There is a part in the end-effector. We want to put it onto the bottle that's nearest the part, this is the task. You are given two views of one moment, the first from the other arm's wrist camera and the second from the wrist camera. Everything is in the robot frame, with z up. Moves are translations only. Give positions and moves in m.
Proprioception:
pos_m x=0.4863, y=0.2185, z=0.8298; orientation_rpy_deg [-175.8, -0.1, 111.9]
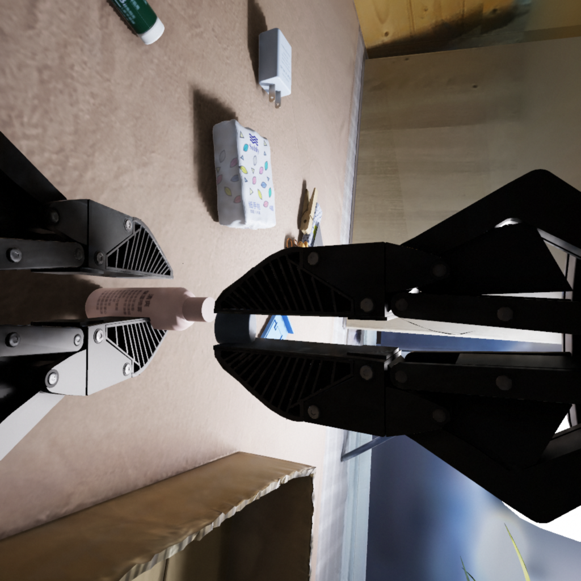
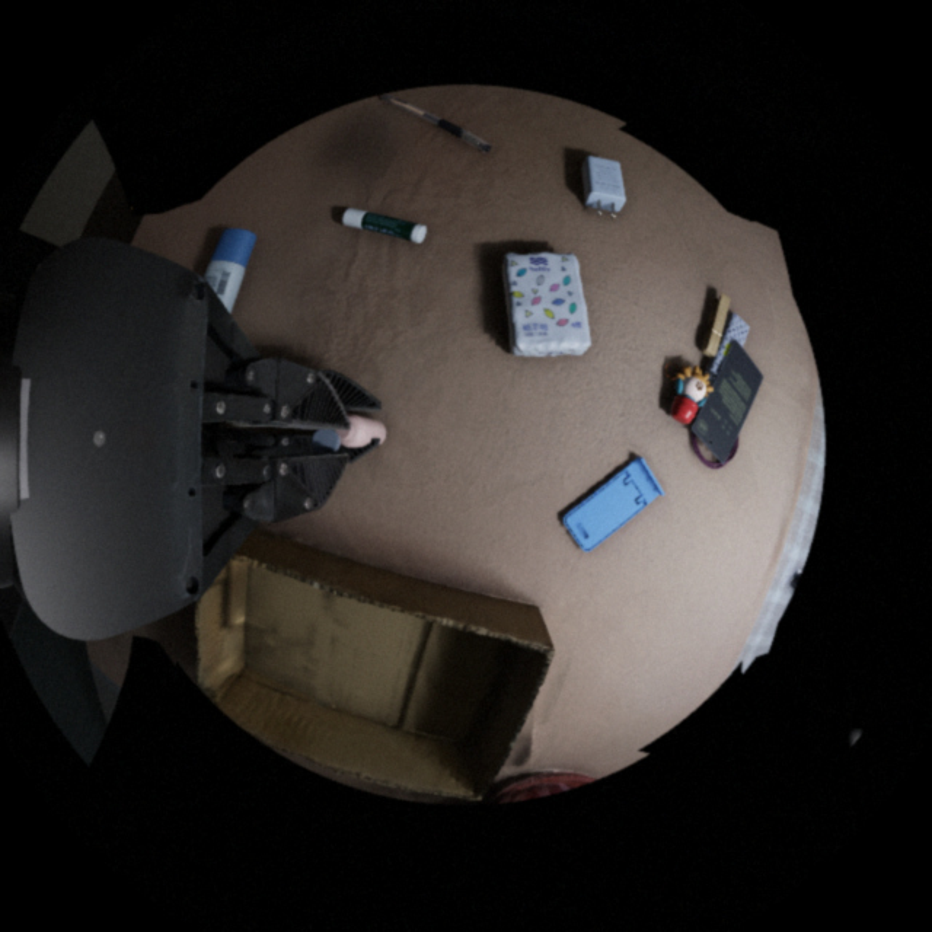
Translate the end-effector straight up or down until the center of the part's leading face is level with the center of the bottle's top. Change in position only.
x=0.0000, y=0.0000, z=-0.0084
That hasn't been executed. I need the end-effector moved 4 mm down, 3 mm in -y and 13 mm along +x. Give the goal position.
x=0.4993, y=0.2155, z=0.8258
